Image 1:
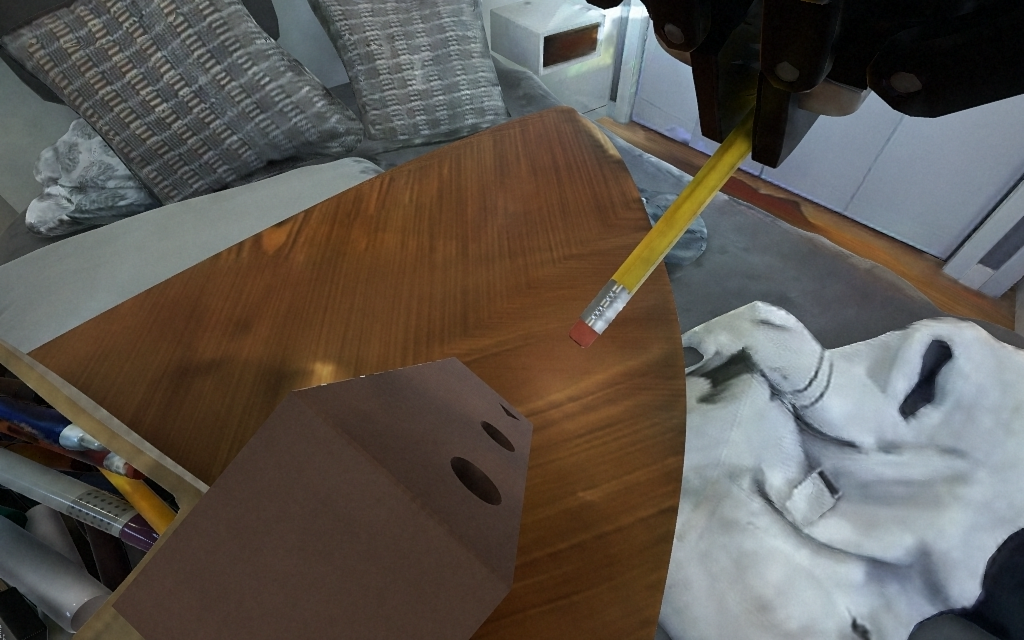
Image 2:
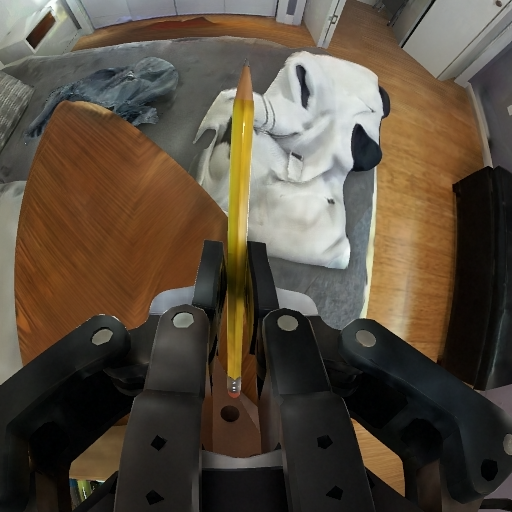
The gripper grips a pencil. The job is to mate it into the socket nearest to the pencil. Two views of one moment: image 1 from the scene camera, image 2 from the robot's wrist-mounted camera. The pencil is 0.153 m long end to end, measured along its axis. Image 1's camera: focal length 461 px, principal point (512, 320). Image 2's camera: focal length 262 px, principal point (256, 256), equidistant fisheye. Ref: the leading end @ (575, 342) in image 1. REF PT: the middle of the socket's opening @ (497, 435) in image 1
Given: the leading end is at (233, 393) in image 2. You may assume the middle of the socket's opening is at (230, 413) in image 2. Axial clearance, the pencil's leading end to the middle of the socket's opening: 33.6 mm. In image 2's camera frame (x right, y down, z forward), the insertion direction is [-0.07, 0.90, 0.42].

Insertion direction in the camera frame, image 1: [-0.64, 0.77, 0.01]
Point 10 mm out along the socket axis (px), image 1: (520, 408)
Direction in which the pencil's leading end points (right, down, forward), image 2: [-0.07, 0.90, 0.43]
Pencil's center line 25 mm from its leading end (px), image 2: (234, 365)
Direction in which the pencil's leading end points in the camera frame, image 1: [-0.63, 0.77, 0.02]
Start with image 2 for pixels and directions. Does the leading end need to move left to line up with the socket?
Yes
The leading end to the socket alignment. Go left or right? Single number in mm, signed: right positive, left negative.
-2.2
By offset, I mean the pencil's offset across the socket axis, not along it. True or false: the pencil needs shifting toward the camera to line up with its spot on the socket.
False
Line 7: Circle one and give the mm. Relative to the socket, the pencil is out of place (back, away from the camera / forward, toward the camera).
Forward, toward the camera, 5.9 mm
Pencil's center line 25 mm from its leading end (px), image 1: (636, 269)
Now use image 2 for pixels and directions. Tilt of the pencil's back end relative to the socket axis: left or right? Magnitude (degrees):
0°
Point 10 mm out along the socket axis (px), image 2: (230, 406)
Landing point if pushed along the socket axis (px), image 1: (493, 439)
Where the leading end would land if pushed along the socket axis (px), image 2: (233, 421)
